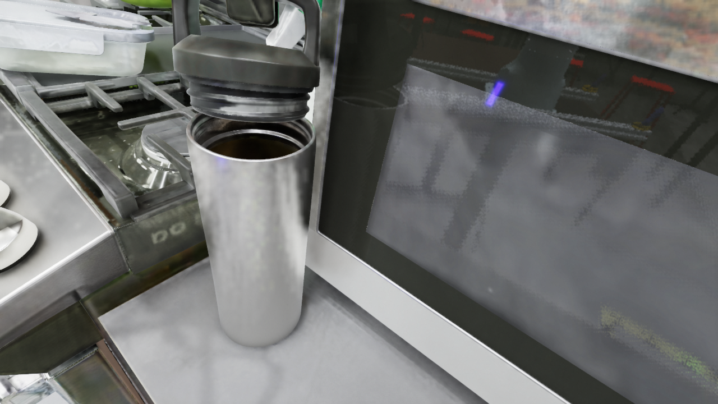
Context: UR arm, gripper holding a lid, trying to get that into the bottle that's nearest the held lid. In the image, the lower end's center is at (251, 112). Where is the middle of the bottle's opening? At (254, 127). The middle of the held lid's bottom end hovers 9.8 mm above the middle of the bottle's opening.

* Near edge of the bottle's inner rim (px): (255, 159)
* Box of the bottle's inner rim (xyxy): [190, 103, 312, 159]
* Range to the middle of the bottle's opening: 20.8 cm
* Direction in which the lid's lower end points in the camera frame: [-0.12, 0.91, 0.41]
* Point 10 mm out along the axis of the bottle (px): (253, 112)
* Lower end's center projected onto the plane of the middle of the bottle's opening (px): (252, 127)
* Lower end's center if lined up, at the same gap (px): (253, 112)
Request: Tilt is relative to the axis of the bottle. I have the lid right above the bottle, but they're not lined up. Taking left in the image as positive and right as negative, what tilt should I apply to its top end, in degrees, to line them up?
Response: 2°
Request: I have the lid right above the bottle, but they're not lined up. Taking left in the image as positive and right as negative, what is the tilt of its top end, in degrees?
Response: -2°
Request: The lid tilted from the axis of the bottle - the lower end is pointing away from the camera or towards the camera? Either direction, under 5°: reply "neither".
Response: Towards
